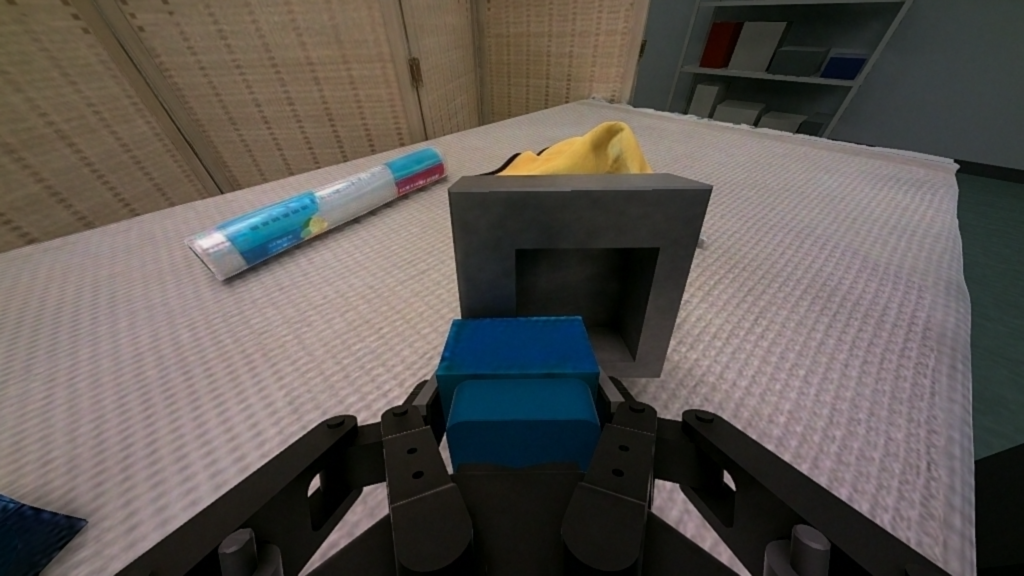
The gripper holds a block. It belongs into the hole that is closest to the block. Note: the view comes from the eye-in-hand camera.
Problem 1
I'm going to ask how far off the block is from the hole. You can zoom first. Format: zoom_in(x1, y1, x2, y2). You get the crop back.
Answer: zoom_in(350, 80, 830, 560)
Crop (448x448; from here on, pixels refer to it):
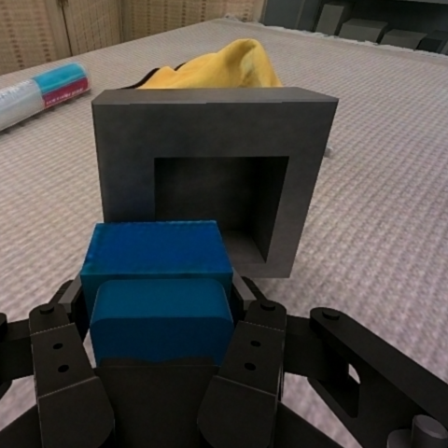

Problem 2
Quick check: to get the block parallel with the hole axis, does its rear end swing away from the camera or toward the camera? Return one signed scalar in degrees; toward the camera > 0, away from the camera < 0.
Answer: 0.5

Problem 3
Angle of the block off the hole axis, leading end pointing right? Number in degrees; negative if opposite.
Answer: 0.1

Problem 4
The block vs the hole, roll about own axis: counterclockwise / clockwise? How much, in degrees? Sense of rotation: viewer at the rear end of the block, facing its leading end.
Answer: counterclockwise, 1.0 degrees

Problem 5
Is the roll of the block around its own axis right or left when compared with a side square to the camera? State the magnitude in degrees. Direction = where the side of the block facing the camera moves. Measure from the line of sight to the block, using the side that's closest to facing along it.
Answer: left, 0.6 degrees

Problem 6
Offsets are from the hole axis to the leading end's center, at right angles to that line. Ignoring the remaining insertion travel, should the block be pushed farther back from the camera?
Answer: No.
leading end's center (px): x=156, y=268
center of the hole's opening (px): x=215, y=215
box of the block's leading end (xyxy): [96, 220, 215, 307]
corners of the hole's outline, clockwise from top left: x=153, y=157, x=289, y=156, x=265, y=263, x=154, y=264
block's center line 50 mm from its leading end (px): x=158, y=351
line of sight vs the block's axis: 42.4 degrees
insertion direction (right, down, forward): [0.01, -0.46, 0.89]
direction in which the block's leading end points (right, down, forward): [0.01, -0.47, 0.88]
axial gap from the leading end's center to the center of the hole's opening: 4.1 mm
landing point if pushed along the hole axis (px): x=156, y=263
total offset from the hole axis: 45.2 mm
